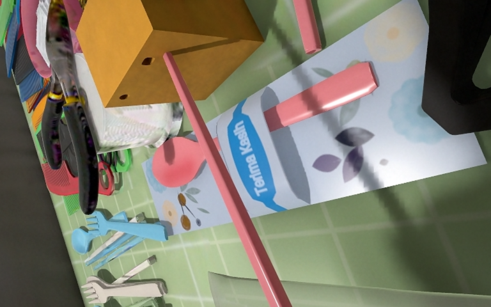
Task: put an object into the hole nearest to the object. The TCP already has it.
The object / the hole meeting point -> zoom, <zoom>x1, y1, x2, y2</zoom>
<zoom>110, 40, 220, 150</zoom>
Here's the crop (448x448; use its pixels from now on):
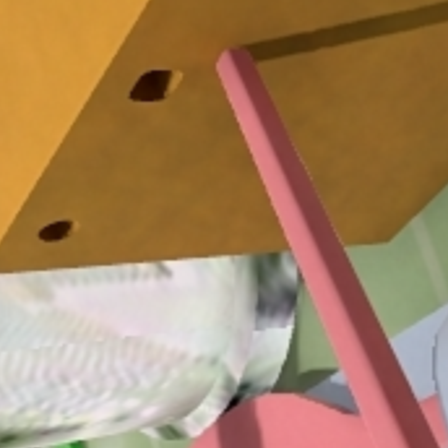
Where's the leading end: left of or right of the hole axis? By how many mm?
8 mm right
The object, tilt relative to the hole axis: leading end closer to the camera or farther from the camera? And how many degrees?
5.9° farther
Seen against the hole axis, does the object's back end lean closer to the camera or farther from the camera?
closer
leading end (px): [232, 59]
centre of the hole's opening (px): [155, 86]
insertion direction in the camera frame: [-0.41, -0.90, 0.16]
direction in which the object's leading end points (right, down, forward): [-0.42, -0.87, 0.26]
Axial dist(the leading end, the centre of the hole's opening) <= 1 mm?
yes
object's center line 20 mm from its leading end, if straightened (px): [308, 232]
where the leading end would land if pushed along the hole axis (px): [231, 57]
